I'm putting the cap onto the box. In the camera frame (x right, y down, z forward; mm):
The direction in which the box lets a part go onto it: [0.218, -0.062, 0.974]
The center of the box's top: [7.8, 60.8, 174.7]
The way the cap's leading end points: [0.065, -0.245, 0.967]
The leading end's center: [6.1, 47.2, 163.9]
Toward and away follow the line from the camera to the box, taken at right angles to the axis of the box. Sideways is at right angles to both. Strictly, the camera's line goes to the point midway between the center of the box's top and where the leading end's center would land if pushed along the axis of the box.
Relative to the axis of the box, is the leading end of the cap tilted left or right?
Left
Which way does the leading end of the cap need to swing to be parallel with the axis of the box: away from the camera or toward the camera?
Away
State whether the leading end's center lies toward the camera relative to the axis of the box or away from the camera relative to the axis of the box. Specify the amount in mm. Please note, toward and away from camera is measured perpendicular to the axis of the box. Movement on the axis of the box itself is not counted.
Toward, 13 mm
